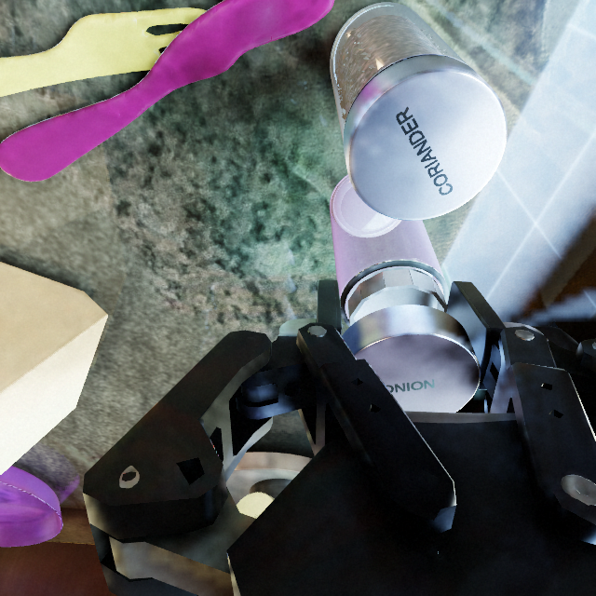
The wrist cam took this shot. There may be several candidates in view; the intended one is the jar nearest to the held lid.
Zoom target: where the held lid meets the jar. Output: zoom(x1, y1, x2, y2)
zoom(270, 170, 510, 410)
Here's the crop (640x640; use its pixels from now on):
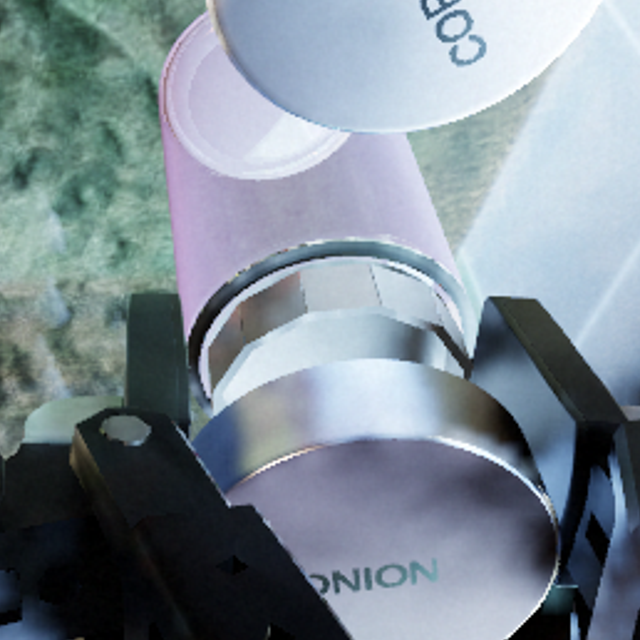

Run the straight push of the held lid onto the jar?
Not yet. Tilt the held lid's rear end 5 deg away from the camera, pivoting on its leading end. Move the held lid 2 mm right and 11 mm away from the camera. Then guide it straight on.

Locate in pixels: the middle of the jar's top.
x=340, y=405

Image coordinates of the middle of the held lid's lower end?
x=348, y=497

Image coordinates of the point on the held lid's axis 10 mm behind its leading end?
x=362, y=559

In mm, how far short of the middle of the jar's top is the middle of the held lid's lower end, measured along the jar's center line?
25 mm

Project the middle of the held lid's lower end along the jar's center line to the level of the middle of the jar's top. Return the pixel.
x=317, y=356
